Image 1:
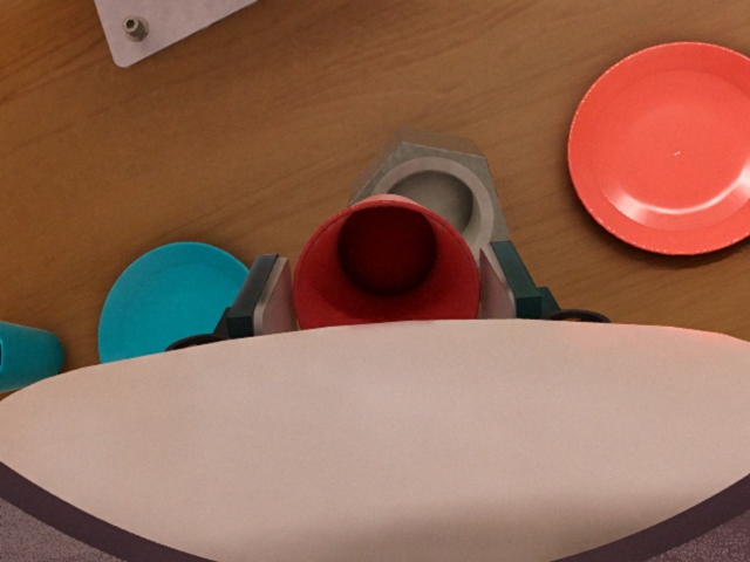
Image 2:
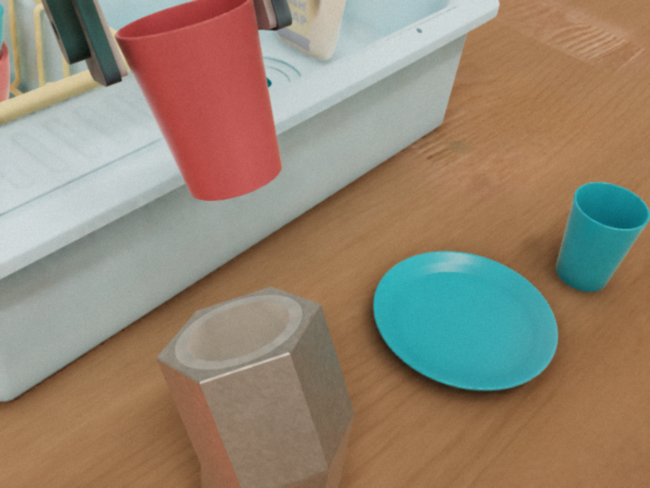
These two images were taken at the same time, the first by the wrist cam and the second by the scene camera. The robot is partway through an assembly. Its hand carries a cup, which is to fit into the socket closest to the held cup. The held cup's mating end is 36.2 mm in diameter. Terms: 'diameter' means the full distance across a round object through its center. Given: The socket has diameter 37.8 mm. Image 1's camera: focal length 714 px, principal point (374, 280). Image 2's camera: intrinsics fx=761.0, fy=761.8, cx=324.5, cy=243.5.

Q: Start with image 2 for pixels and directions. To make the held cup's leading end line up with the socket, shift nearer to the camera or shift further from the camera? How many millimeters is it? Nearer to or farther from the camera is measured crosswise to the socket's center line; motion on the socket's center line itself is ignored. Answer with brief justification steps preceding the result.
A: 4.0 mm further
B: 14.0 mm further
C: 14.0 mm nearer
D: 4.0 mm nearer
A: Image 2: leading end at (235, 178), socket at (238, 329)
Image 1: leading end at (386, 246), socket at (429, 221)
Let g be the gap along the axis, d the offset away from image 2's camera, and s the offset to the right in image 2
s ≈ 15.9 mm
In image 2 it looks 46.2 mm out along the axis: 0.89 g + 0.46 d - 0.01 s = 46.2
In image 1 it looks 4.8 mm out along the axis: 0.25 g + 0.91 d - 0.32 s = 4.8
Solving: g = 54.2 mm, d = -4.0 mm
Final answer: A
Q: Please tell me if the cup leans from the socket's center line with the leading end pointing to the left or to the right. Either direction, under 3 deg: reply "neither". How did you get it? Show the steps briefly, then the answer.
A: Leading end at (235, 178)
50 mm back along its center line: (187, 26)
If it were straight, that would be at (184, 24)
The difference has a component of 1.2 px to the right
At about 3.39 px/mm, that's 1.2 / 3.39 = 0.4 mm
Its back end leans asin(0.4 / 50) = 0° that way
Final answer: neither
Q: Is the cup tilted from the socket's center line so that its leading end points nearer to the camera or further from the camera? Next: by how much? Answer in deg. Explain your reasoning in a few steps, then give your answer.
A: If it were straight, the cup would be seen about 73° from end-on
It's seen about 69° from end-on
Its back end leans 73 - 69 = 4° nearer to the camera, so its leading end points further from the camera
Final answer: 4 deg further
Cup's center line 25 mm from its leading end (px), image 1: (386, 265)
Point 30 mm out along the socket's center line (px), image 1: (433, 243)
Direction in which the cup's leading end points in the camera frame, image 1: [0.02, -0.24, 0.97]
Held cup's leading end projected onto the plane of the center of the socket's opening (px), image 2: (282, 319)
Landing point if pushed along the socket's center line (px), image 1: (387, 205)
